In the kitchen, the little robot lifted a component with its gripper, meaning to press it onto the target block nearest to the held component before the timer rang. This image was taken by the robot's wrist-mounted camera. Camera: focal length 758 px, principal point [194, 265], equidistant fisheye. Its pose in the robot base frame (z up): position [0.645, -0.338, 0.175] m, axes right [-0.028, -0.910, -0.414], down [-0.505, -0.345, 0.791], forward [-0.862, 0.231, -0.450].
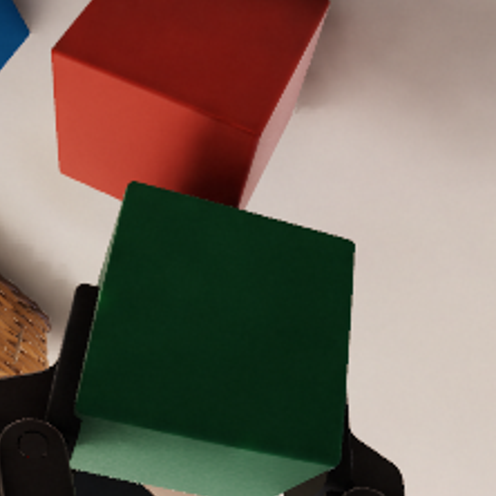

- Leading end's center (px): [216, 260]
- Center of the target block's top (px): [143, 157]
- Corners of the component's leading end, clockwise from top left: [129, 176], [357, 238], [281, 324], [98, 279]
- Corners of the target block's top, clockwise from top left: [47, 48], [259, 136], [224, 250], [56, 174]
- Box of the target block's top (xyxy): [47, 48, 259, 250]
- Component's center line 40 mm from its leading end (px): [189, 424]
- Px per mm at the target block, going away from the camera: 2.3
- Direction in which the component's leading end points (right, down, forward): [0.15, -0.86, 0.48]
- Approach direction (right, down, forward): [0.41, -0.79, 0.45]
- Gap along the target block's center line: 11.9 mm
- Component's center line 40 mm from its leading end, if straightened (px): [140, 409]
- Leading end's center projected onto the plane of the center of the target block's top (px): [235, 221]

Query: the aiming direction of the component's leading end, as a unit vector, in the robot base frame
[0.01, 0.27, -0.96]

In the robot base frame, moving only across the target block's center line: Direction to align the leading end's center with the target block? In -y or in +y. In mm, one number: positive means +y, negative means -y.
23.6

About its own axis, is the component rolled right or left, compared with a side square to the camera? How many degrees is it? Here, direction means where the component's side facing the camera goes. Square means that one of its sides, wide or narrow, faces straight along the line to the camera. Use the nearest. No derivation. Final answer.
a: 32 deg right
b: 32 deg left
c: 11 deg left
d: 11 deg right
d

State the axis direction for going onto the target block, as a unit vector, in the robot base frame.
[0.00, 0.00, -1.00]

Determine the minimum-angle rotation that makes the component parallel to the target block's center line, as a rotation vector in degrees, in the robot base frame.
[-16, 1, 0]

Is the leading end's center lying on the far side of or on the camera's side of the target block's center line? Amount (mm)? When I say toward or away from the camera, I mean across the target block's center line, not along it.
Far side, 4.9 mm

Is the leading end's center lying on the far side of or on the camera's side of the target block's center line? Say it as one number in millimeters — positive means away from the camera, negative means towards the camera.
4.9

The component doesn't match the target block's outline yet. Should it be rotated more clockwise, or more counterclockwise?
It should be rotated more counterclockwise.
